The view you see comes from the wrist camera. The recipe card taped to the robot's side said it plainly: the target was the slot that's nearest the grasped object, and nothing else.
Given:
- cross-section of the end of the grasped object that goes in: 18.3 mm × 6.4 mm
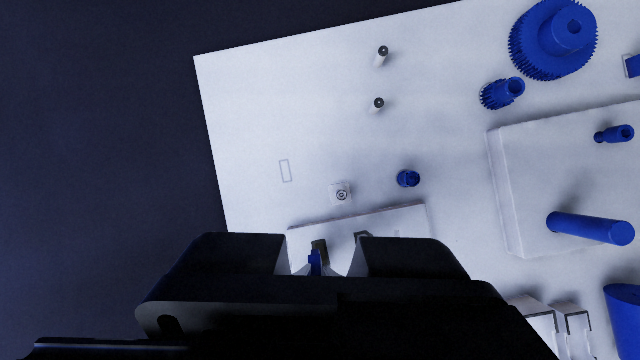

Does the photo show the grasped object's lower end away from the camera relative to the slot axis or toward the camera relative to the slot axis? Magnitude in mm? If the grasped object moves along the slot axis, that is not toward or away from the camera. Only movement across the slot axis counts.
2.9 mm away

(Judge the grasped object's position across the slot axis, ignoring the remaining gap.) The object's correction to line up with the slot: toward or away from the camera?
Toward

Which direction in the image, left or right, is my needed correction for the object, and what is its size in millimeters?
Right, 2.9 mm

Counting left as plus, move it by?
-2.9 mm

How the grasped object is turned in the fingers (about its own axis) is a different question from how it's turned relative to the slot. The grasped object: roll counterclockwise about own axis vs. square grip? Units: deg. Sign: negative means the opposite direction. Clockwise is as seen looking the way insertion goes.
12

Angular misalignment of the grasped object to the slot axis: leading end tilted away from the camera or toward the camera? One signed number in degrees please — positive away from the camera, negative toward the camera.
-12

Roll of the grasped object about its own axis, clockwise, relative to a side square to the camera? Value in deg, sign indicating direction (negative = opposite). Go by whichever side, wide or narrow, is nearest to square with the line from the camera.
-12

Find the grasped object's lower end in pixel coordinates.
(316, 259)

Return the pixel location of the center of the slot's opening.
(320, 254)

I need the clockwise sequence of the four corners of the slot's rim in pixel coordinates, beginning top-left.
(313, 243), (322, 241), (327, 265), (318, 266)

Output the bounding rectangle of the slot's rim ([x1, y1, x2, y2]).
[313, 241, 327, 266]

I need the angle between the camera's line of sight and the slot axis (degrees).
20

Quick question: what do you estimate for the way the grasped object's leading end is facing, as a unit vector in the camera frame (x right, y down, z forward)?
[0.01, -0.21, 0.98]

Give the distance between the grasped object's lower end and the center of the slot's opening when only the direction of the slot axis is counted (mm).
3.1

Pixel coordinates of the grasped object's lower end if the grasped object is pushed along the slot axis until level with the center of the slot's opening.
(316, 257)
